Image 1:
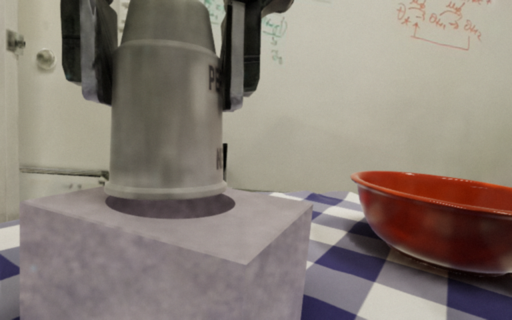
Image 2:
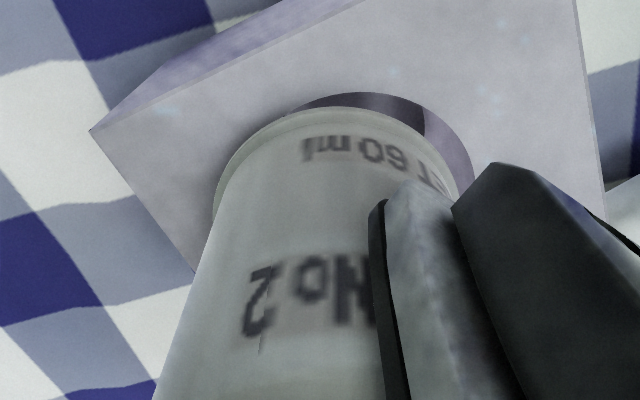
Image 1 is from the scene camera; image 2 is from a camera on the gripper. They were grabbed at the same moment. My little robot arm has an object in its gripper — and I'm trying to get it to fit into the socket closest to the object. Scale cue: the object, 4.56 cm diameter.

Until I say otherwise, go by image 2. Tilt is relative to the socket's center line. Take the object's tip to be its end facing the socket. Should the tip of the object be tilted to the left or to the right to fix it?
The tip should be tilted to the left.

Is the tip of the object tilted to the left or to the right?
The tip is tilted to the right.
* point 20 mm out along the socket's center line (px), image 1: [176, 148]
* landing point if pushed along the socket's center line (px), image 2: [334, 213]
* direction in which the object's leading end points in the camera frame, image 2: [0.02, -0.50, 0.87]
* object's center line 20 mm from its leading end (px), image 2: [337, 293]
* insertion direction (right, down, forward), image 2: [-0.05, -0.49, 0.87]
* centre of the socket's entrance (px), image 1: [173, 199]
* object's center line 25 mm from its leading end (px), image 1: [169, 125]

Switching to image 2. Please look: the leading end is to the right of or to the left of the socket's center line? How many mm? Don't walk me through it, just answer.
left, 4.0 mm

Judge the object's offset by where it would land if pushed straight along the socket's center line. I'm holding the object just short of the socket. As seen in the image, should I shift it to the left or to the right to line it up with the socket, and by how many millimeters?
To the right, 4.0 mm
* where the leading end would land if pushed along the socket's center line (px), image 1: [168, 197]
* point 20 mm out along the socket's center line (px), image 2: [370, 276]
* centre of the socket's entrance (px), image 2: [354, 212]
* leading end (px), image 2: [335, 222]
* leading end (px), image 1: [168, 189]

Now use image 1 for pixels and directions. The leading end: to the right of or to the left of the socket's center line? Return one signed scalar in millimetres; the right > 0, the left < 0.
-2.1
